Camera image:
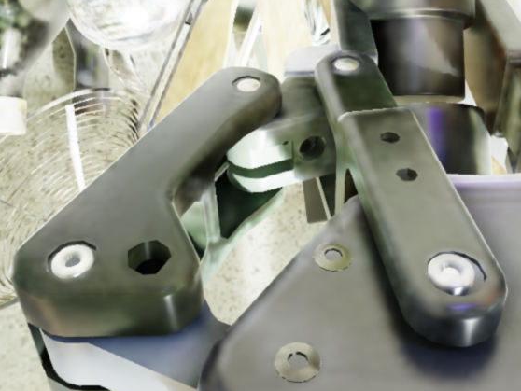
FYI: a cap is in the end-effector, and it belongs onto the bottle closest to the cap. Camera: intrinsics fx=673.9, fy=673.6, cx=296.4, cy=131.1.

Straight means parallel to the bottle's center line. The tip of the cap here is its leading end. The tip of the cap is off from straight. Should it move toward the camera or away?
toward
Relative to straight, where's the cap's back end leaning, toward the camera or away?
It's leaning toward the camera.
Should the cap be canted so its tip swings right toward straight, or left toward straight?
Right
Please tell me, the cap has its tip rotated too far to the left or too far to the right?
Too far to the left.
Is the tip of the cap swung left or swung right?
It's swung left.
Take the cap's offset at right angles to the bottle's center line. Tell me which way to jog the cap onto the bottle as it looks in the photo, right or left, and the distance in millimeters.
Left, 2.0 millimeters
